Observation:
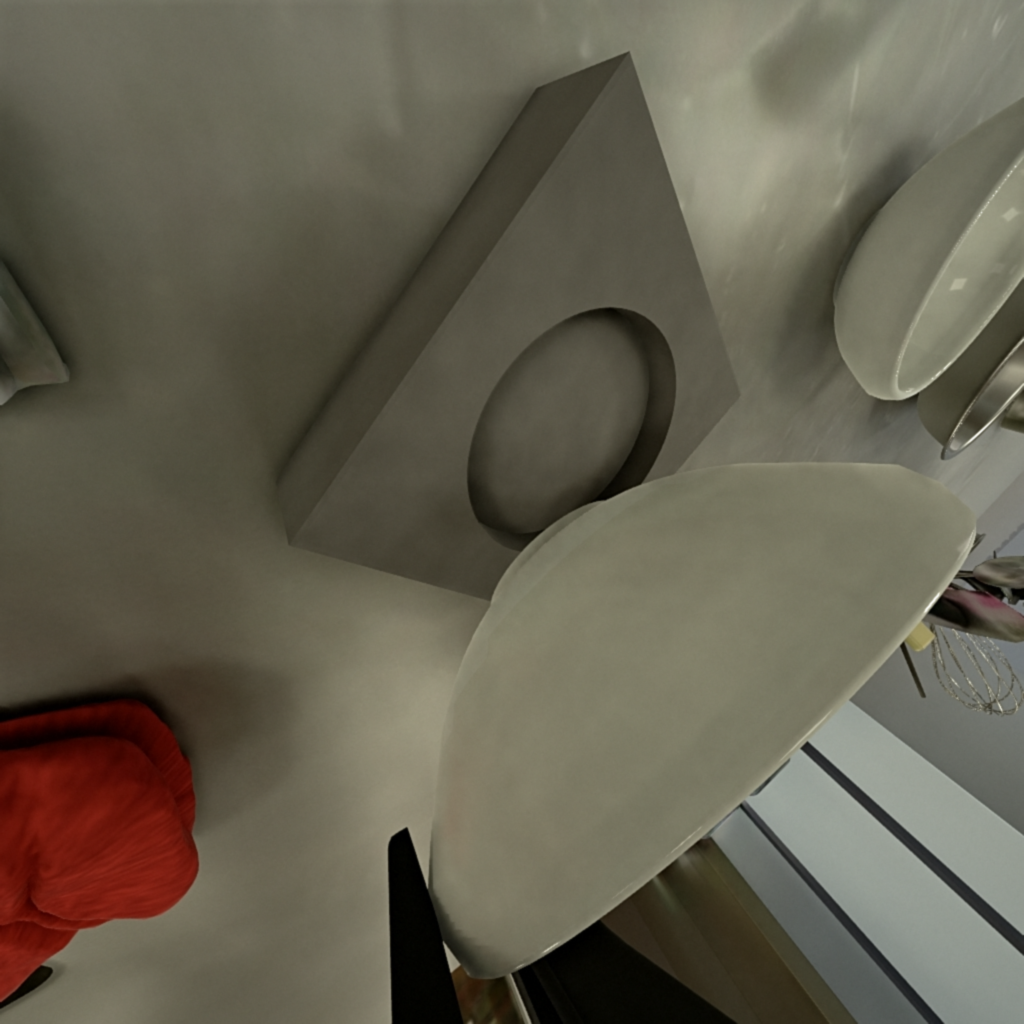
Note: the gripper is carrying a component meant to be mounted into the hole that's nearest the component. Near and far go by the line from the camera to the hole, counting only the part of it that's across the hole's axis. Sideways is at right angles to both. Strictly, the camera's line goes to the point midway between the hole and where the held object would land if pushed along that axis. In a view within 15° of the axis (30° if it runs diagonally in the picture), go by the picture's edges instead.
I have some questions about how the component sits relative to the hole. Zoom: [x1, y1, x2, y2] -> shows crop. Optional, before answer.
[160, 230, 780, 850]
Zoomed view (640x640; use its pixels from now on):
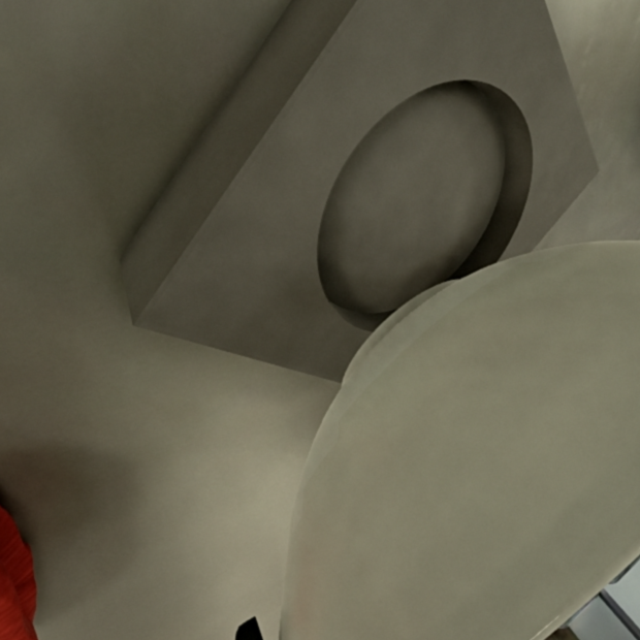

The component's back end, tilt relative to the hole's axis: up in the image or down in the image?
Down

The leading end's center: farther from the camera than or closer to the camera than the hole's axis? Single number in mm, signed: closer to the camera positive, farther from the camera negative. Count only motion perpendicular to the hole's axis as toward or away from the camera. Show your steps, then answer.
Leading end at (413, 347), hole at (436, 226)
Gap along the axis ≈ 24.0 mm
Pushed straight in, it lands at (368, 300)
Its miss has a component of 4.8 px closer to the camera
Scale that way ≈ 2.09 px/mm
Offset = 4.8 / 2.09 = 2.3 mm
So: 2.3

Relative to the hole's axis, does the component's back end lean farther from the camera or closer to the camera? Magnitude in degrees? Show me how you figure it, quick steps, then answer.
If it were straight, the component would be seen about 58° from end-on
It's seen about 69° from end-on
Its back end leans 69 - 58 = 11° farther from the camera, so its leading end points closer to the camera
So: Farther, 11°
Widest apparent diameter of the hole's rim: 278 px
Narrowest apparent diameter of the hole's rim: 182 px
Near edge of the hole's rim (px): (359, 142)
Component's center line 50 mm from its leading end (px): (563, 511)
